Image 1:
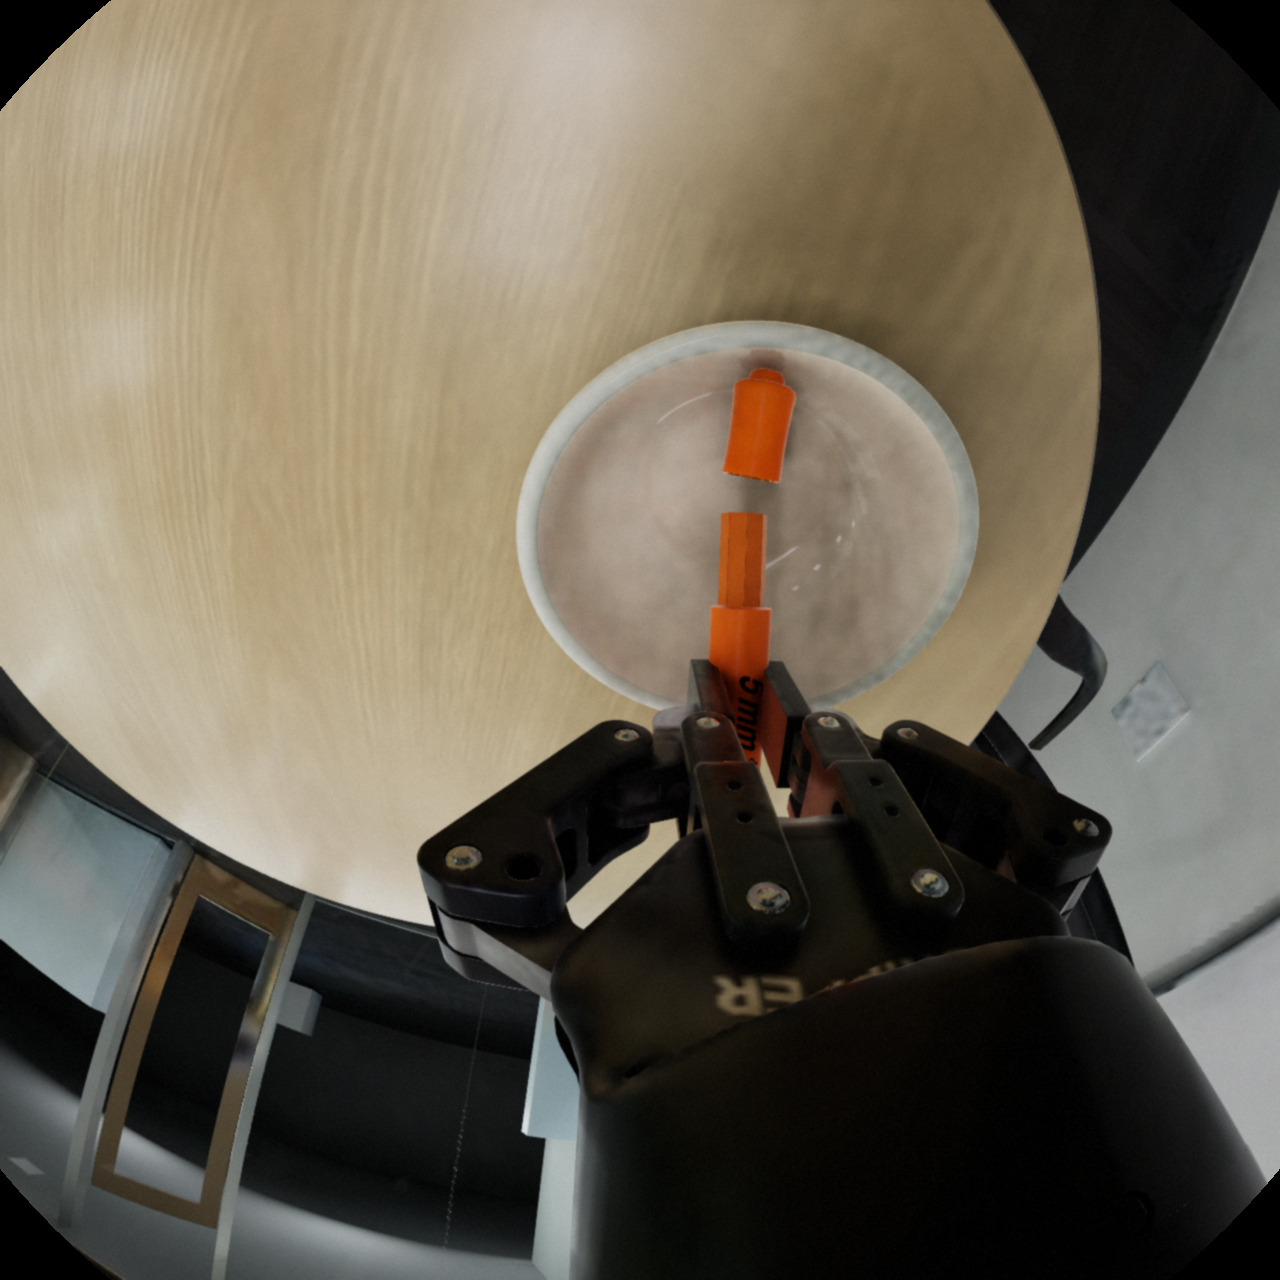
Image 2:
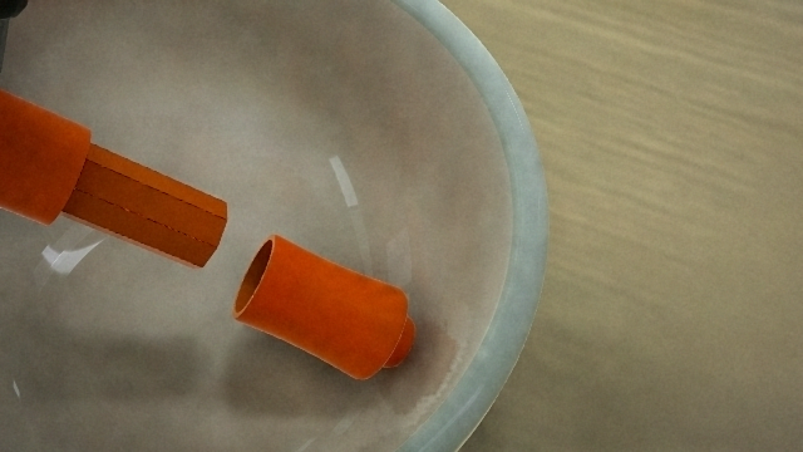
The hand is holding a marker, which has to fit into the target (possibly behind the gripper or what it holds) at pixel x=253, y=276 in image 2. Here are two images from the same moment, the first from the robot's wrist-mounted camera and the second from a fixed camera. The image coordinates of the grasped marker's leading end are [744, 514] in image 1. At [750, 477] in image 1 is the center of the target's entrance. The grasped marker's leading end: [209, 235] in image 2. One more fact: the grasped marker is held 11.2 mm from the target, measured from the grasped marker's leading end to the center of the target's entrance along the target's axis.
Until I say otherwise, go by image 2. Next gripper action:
Swing the marker's tail end 2° toward the top of the picture and 11° to the far side, pivoting on its leading end. Shift the marker 3.3 mm toward the bottom of the picture and 4.1 mm to the far side. Then guide it straight in.
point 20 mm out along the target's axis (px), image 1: [739, 542]
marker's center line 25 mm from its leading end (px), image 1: [741, 600]
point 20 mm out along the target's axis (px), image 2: [154, 230]
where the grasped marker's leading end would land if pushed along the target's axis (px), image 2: [265, 261]
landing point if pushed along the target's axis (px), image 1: [750, 476]
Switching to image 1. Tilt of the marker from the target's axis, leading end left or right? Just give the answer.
left
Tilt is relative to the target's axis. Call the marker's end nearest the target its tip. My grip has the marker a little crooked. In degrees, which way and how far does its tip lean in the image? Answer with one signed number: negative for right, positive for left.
9°
